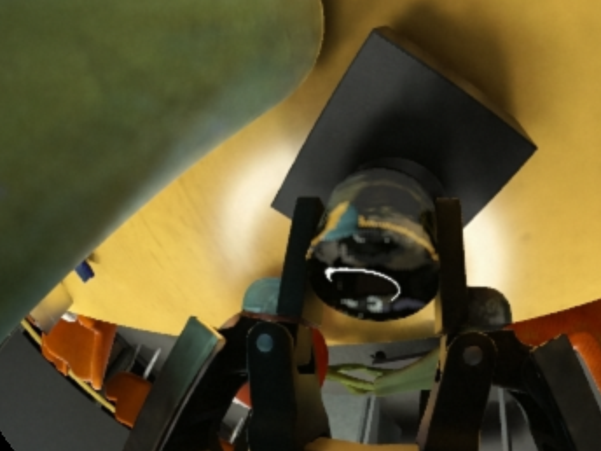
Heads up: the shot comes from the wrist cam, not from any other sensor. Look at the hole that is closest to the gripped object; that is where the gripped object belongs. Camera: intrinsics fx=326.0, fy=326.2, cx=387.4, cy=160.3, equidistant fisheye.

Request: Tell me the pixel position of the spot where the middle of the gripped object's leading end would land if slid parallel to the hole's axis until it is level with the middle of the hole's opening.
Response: (383, 205)
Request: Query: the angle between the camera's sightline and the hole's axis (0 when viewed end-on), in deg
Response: 34°
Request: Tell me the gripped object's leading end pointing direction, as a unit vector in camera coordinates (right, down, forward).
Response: [0.05, -0.44, 0.90]
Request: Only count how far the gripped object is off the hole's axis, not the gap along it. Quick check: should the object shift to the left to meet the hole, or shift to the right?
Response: It should shift to the right.
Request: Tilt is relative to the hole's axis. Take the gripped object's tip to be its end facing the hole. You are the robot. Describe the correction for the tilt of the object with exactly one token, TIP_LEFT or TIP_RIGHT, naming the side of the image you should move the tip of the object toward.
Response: TIP_RIGHT
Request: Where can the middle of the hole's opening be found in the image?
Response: (393, 205)
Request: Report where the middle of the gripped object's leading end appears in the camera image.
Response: (381, 212)
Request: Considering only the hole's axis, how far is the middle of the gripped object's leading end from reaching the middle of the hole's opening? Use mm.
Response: 4.8 mm
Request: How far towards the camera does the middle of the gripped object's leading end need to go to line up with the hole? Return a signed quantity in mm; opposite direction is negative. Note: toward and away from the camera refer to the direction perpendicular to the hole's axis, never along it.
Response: 0.6
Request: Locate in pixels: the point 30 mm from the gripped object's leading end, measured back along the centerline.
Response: (374, 274)
